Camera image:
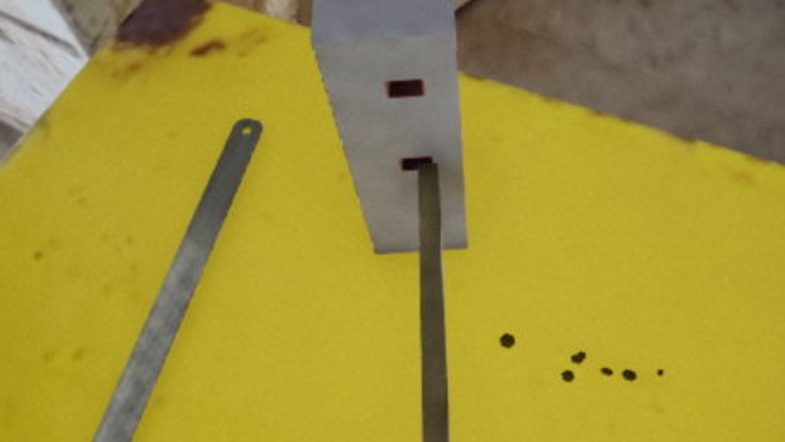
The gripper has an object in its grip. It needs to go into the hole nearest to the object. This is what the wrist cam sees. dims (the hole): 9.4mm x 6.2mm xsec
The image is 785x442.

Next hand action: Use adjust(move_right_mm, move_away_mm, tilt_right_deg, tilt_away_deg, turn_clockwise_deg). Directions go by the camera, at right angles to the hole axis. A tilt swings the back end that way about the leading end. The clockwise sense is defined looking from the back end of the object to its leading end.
adjust(-3.4, 0.0, 0, 5, 3)

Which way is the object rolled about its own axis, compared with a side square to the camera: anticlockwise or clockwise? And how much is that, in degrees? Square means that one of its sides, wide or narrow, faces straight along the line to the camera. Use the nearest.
Unclear from this view: probably between 7 degrees clockwise and 27 degrees anticlockwise. I'd look again from closer, or from another side.

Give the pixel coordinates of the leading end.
(428, 166)

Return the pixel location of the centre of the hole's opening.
(416, 163)

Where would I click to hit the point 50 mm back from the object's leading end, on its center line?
(432, 314)

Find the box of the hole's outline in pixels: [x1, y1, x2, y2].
[400, 156, 432, 170]

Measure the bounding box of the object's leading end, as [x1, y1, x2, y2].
[417, 161, 439, 170]

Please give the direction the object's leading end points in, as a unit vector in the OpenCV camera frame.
[-0.03, -0.83, 0.56]

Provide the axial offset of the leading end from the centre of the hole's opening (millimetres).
1.0 mm

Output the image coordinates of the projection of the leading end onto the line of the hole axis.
(416, 166)

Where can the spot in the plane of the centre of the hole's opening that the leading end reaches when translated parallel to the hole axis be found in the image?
(428, 163)

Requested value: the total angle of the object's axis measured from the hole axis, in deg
5 degrees
